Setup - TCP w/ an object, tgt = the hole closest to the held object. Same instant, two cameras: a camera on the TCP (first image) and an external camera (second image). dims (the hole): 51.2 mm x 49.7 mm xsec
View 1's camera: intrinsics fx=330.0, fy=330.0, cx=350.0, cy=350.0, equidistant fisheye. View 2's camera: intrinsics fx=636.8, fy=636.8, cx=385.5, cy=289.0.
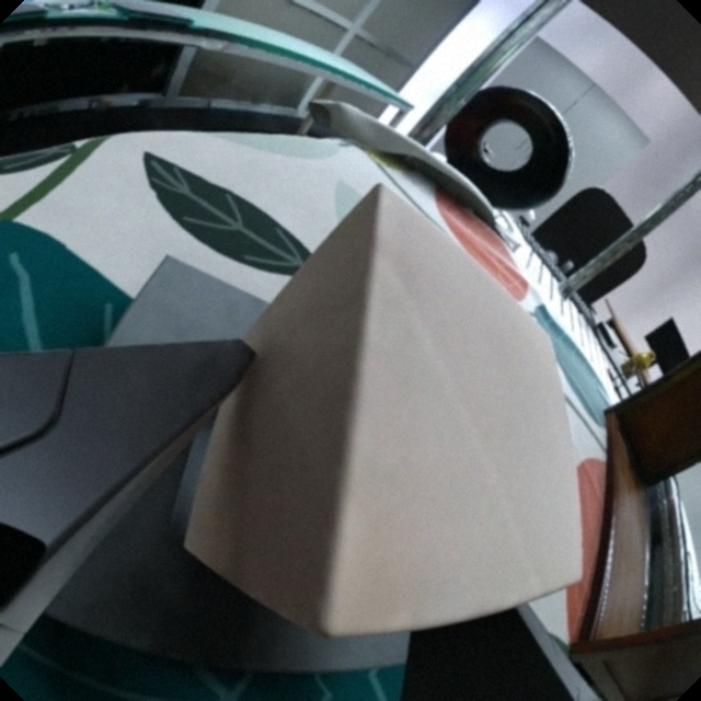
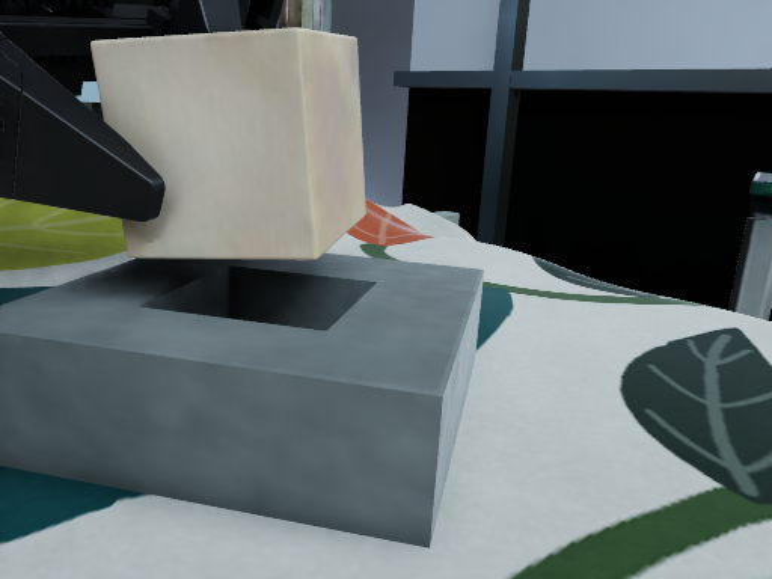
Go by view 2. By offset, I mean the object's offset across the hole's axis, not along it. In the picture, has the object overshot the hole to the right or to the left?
It has overshot to the left.

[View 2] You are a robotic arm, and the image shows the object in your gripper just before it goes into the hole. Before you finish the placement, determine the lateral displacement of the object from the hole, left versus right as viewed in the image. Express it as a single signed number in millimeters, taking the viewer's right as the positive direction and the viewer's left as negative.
-3.2 mm

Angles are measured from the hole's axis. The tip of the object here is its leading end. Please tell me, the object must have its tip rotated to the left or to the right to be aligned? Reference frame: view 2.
To the left.

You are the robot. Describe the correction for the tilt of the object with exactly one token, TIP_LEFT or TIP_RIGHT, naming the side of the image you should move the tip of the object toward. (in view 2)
TIP_LEFT

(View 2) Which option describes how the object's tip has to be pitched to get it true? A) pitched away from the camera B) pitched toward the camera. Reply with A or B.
B

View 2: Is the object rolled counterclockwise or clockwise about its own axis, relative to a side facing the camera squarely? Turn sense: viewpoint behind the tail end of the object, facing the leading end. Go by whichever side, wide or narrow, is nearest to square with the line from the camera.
clockwise

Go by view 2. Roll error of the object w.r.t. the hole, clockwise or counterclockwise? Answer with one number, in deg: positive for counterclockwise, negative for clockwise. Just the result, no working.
1.5

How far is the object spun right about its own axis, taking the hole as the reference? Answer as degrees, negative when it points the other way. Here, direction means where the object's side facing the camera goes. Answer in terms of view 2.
1.5

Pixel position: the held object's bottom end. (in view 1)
(310, 467)

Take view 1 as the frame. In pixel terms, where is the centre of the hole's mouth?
(280, 469)

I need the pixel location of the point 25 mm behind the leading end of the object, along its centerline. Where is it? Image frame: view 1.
(381, 449)

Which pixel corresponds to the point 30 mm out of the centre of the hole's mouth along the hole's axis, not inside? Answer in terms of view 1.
(333, 438)

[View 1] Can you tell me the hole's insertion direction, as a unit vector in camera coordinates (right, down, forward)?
[-0.53, 0.50, 0.68]

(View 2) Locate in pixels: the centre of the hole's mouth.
(269, 293)

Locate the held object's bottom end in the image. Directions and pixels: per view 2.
(258, 235)

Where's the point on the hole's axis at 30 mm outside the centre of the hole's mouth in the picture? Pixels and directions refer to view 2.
(270, 187)

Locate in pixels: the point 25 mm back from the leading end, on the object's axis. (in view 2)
(248, 143)

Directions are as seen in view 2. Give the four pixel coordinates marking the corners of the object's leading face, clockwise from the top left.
(127, 259), (213, 216), (366, 215), (320, 261)

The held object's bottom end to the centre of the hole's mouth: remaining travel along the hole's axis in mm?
16.7 mm

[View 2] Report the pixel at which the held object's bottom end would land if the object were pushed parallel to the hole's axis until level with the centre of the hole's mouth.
(258, 293)

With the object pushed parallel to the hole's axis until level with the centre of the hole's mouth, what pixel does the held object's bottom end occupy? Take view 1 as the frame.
(284, 480)
